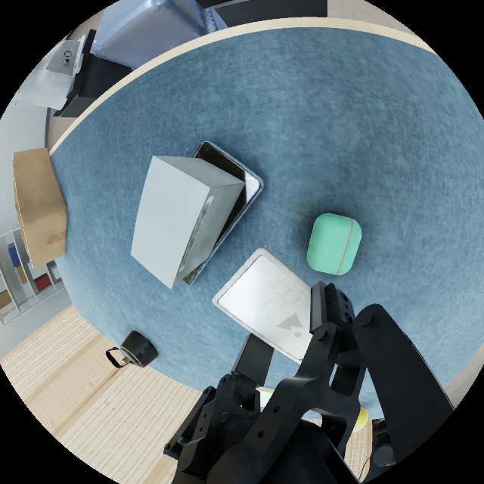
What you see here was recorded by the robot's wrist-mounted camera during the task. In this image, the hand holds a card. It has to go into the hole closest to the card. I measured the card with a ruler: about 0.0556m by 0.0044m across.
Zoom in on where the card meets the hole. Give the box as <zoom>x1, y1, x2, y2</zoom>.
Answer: <zoom>120, 130, 370, 380</zoom>
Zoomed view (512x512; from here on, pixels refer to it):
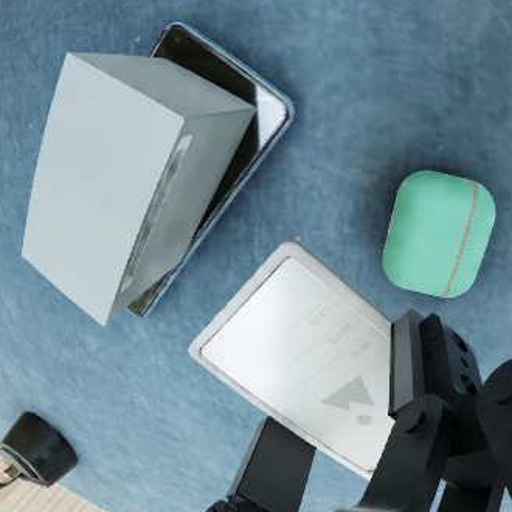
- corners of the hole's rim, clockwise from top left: (176, 150), (186, 147), (132, 278), (123, 285)
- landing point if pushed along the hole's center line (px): (131, 230)

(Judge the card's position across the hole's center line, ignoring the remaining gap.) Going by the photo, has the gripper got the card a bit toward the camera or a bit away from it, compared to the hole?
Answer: A bit toward the camera, 11 mm.

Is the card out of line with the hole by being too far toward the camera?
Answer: Yes
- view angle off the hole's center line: 71°

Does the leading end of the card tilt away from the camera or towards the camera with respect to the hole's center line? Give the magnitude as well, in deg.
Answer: towards, 6°

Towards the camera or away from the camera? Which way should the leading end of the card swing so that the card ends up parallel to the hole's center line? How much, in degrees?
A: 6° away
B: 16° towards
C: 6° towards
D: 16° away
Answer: A
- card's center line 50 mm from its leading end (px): (354, 396)
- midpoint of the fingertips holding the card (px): (349, 395)

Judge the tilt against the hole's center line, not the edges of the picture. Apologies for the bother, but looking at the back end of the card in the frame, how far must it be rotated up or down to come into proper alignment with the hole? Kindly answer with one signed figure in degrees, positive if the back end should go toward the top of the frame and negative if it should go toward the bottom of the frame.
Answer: +5°

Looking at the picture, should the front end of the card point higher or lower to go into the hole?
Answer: lower
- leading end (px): (230, 300)
